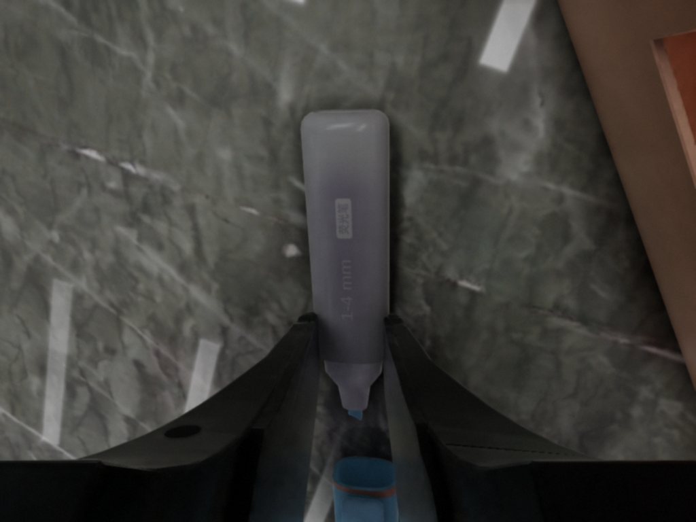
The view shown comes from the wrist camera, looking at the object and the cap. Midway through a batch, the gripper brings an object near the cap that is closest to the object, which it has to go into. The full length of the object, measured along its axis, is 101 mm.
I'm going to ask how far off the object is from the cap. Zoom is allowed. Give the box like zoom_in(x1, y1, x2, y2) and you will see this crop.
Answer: zoom_in(270, 282, 510, 522)
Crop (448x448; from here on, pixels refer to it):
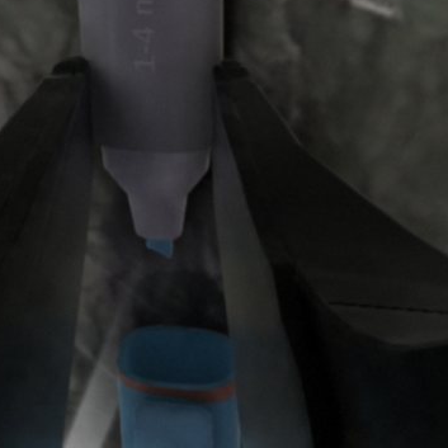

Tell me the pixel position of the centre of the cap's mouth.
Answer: (178, 356)

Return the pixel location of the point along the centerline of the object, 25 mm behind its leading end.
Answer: (161, 141)

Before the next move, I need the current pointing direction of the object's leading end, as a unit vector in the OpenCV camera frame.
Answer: [0.03, 0.92, 0.39]

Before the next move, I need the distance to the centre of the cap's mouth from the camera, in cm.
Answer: 18.2 cm

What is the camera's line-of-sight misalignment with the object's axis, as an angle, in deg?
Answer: 48

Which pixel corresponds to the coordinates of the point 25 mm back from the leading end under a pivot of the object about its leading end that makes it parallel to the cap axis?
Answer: (160, 136)

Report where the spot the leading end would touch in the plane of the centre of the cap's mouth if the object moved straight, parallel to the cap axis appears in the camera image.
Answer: (168, 344)

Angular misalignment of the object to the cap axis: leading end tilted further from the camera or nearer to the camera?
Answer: Further

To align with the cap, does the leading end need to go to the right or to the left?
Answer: Right

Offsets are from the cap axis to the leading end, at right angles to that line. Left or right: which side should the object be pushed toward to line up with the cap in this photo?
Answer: right

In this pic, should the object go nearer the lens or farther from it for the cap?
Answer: Nearer

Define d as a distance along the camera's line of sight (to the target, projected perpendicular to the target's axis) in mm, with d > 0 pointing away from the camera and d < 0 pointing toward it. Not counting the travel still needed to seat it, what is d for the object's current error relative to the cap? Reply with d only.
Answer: 3
